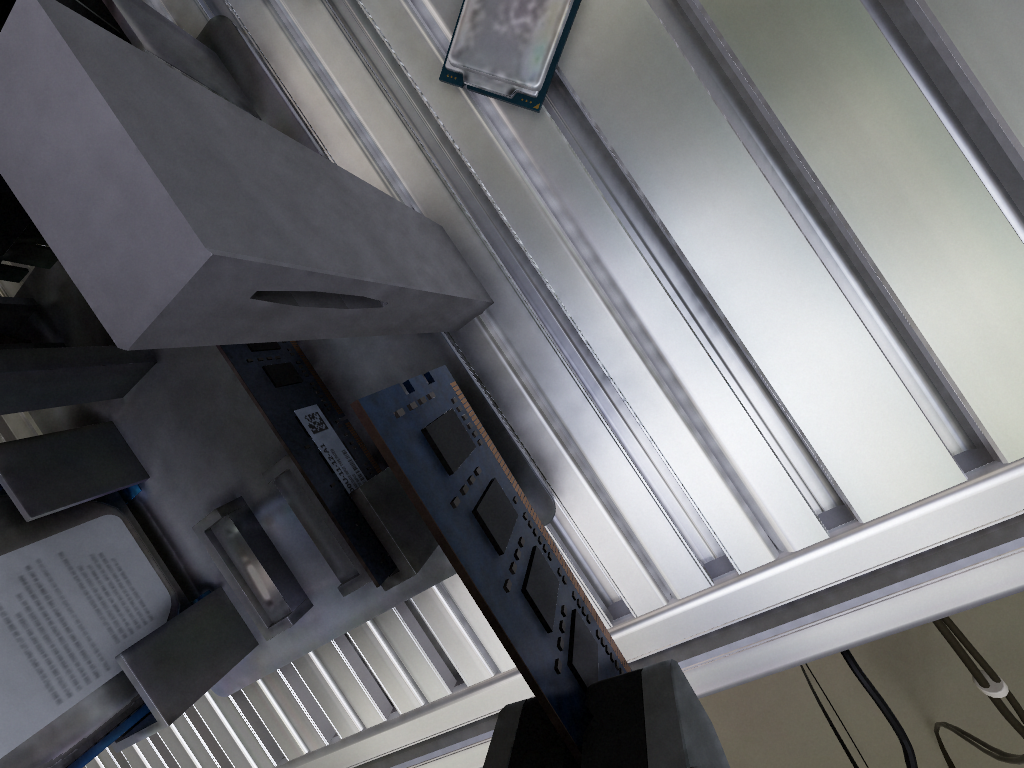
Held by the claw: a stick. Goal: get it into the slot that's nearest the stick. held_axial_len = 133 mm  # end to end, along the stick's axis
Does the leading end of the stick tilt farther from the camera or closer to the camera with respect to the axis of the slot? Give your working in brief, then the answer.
If it were straight, the stick would be seen about 81° from end-on
It's seen about 85° from end-on
Its back end leans 85 - 81 = 4° farther from the camera, so its leading end points closer to the camera
Answer: Closer
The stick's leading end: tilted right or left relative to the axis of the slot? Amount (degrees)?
Right, 2°
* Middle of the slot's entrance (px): [334, 301]
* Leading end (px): [408, 380]
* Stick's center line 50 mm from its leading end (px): [559, 623]
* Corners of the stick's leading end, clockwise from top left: [349, 404], [356, 399], [445, 364], [440, 367]
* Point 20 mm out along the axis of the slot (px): [402, 400]
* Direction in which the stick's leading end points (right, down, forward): [-0.51, -0.86, -0.06]
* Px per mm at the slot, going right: 6.2
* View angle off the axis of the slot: 67°
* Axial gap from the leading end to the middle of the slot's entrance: 17.7 mm
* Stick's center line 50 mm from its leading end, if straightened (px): [576, 628]
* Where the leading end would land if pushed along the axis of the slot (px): [348, 292]
